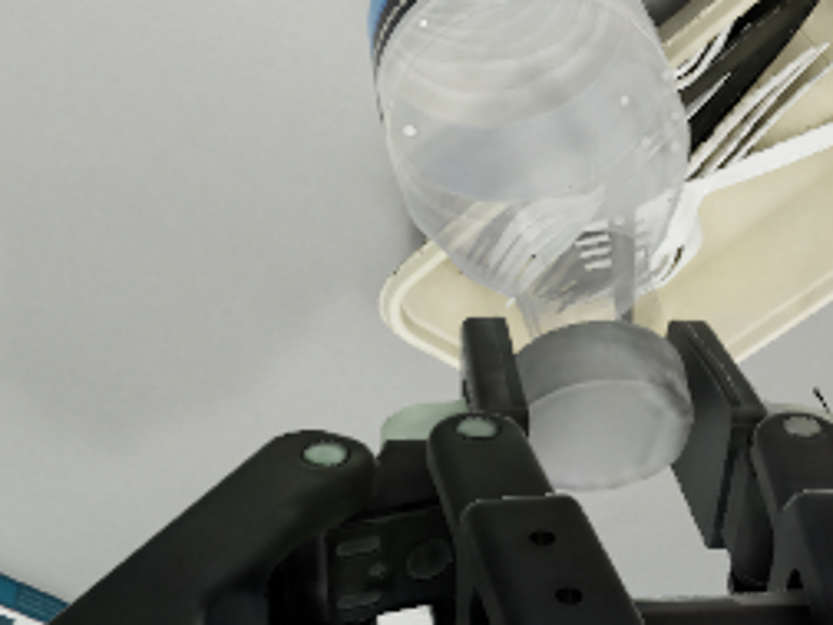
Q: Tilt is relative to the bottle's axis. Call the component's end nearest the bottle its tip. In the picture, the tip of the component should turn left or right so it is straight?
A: left

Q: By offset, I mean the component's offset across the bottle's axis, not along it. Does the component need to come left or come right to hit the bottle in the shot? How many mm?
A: Right, 3 mm

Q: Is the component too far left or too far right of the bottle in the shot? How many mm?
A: Left, 3 mm

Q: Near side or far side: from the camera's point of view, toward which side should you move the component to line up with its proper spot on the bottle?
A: Far side

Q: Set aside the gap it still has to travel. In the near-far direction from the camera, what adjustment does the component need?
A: Move it farther from the camera.

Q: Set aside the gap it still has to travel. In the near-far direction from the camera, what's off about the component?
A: It's too near the camera.
